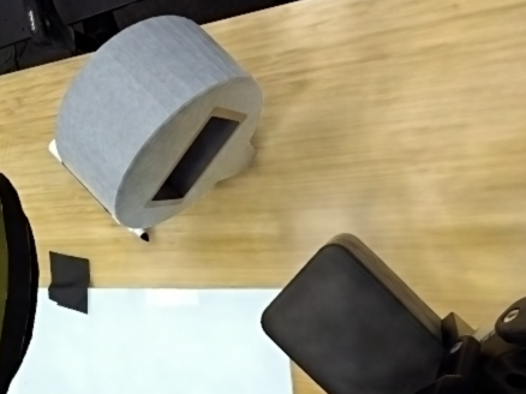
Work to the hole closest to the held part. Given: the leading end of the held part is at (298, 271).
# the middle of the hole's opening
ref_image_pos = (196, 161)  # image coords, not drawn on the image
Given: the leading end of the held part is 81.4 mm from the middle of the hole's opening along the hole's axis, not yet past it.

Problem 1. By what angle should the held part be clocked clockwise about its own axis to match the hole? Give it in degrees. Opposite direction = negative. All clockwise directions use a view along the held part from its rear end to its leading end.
0.4

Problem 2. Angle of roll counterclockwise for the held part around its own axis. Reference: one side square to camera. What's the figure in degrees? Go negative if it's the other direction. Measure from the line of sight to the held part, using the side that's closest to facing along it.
20.9

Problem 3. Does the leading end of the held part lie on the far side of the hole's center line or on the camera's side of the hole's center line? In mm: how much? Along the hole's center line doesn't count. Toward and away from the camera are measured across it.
Camera's side, 33.4 mm

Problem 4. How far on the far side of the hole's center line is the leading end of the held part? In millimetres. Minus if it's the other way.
-33.4

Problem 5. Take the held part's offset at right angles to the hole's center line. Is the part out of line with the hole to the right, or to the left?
left

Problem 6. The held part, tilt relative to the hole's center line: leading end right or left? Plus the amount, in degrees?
Left, 1.5°

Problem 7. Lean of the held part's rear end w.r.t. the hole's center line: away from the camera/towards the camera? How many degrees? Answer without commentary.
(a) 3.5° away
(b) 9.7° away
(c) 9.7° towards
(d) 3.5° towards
d

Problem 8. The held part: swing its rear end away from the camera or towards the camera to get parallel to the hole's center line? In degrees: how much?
Away, 3.5°

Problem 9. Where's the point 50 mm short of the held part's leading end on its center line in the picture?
(385, 355)

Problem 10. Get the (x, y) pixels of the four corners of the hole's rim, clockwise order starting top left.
(212, 114), (240, 122), (183, 198), (149, 202)

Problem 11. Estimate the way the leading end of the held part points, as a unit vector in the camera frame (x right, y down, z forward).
[-0.71, -0.69, 0.16]

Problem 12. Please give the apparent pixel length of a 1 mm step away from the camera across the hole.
0.7

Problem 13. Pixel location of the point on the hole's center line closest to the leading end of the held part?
(301, 267)

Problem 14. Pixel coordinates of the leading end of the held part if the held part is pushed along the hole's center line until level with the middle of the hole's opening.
(172, 144)

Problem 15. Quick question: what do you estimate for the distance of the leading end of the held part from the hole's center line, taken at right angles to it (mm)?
33.5 mm
